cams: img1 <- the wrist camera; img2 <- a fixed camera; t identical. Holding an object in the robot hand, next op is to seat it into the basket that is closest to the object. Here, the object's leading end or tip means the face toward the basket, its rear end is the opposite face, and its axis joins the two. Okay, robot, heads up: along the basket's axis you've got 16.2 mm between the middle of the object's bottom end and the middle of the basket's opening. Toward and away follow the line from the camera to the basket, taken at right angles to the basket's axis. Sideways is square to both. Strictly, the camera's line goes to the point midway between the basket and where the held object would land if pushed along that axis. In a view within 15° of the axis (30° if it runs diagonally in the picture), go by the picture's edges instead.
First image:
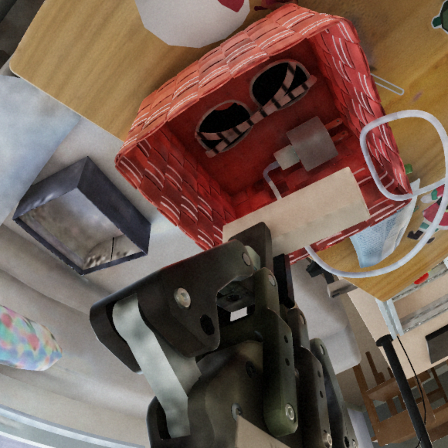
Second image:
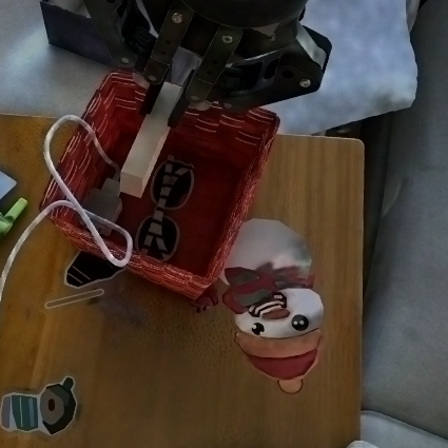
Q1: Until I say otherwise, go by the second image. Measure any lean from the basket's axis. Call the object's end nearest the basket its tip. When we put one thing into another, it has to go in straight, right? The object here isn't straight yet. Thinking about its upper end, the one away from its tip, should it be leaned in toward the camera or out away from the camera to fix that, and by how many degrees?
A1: In toward the camera, 6 degrees.

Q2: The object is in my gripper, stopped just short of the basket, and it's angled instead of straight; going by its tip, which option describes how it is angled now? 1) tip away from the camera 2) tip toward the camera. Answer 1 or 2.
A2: 2

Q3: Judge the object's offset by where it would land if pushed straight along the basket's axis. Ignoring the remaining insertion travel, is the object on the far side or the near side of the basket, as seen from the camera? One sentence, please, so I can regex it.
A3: It is on the far side.

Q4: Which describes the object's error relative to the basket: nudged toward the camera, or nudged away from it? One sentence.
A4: It's nudged away from the camera.

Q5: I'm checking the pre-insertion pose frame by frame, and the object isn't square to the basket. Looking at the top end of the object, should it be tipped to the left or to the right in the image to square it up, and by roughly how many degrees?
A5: To the left, about 5°

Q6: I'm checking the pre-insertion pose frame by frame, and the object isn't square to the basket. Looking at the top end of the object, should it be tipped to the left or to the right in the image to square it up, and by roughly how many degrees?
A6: To the left, about 5°
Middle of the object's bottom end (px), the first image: [289, 206]
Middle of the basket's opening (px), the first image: [282, 174]
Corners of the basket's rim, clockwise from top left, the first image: [115, 151], [338, 15], [405, 193], [241, 278]
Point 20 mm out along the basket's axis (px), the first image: [291, 197]
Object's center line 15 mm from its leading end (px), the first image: [292, 226]
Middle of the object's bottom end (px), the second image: [149, 149]
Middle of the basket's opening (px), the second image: [158, 168]
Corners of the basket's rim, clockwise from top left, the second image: [111, 70], [278, 123], [212, 283], [39, 214]
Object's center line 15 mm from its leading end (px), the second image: [151, 136]
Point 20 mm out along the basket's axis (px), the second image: [158, 155]
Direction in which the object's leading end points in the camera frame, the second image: [0.04, 0.39, 0.92]
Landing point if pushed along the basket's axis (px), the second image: [149, 160]
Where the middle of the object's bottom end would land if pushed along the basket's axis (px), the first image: [281, 187]
